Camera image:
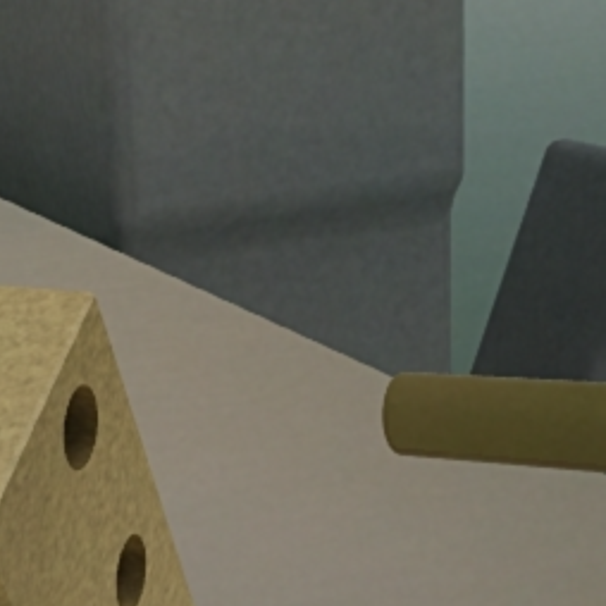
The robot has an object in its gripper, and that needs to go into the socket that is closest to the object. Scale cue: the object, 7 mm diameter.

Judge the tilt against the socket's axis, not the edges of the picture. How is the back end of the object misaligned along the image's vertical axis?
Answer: Tilted up

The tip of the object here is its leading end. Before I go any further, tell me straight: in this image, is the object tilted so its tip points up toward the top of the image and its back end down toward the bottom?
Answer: No

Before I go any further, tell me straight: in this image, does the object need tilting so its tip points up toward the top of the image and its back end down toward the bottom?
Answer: Yes

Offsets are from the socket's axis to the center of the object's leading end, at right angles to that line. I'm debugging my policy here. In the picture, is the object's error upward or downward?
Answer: Upward

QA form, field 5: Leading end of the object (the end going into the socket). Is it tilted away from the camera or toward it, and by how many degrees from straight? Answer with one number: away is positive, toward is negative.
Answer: 10.6°

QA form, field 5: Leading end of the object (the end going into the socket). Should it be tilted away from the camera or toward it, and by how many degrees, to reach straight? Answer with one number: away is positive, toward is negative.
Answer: -10.6°

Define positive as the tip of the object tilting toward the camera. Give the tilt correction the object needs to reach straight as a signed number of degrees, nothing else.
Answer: 10.6

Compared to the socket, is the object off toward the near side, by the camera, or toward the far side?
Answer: Toward the near side, 4.4 mm.

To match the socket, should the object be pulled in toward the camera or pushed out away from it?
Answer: Pushed out

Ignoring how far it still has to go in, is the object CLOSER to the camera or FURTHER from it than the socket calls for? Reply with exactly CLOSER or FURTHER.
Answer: CLOSER
